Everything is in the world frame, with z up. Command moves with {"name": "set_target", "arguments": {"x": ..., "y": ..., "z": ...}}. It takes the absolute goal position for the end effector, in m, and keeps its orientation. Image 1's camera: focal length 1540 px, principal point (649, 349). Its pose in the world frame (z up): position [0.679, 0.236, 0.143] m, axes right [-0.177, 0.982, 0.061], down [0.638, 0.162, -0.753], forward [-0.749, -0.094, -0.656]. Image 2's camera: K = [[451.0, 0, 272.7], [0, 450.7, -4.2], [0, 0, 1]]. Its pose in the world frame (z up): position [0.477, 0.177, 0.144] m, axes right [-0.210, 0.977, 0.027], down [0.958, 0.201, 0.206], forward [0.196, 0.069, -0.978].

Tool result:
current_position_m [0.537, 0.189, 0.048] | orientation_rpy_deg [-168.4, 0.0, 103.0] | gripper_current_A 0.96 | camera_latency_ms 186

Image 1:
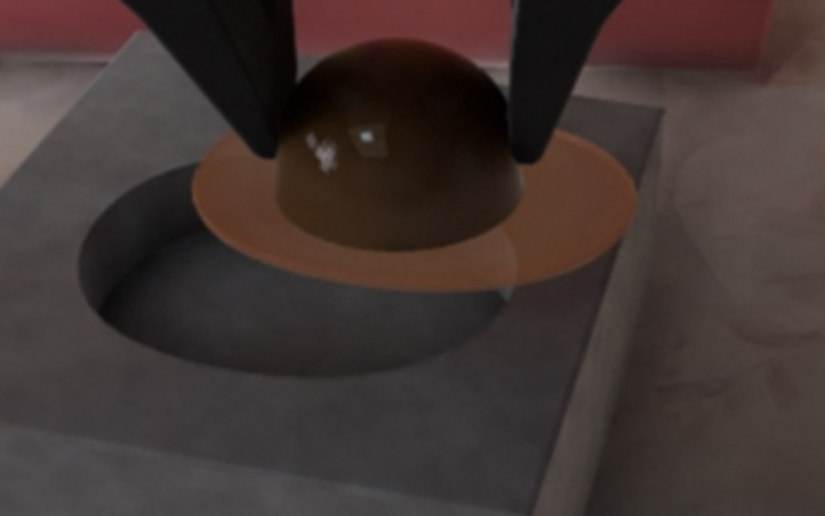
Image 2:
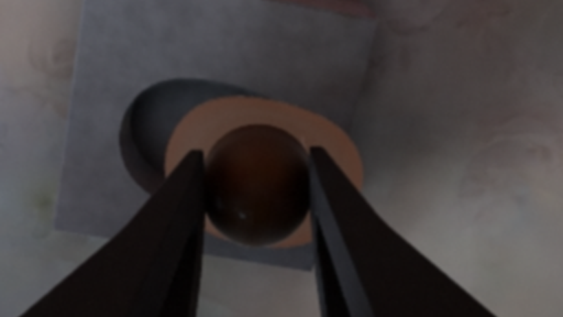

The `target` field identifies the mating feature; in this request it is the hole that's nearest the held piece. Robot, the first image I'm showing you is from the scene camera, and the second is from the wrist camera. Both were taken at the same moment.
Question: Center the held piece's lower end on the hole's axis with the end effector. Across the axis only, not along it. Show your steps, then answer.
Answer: Now at [0.537, 0.189, 0.048]
Move by [0.002, -0.014, 0.000]
x: 0.537 + 0.002 = 0.539
y: 0.189 - 0.014 = 0.175
z: 0.048 + 0.000 = 0.048
So: {"name": "set_target", "arguments": {"x": 0.539, "y": 0.175, "z": 0.048}}

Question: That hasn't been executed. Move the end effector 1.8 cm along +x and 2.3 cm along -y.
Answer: {"name": "set_target", "arguments": {"x": 0.555, "y": 0.166, "z": 0.048}}
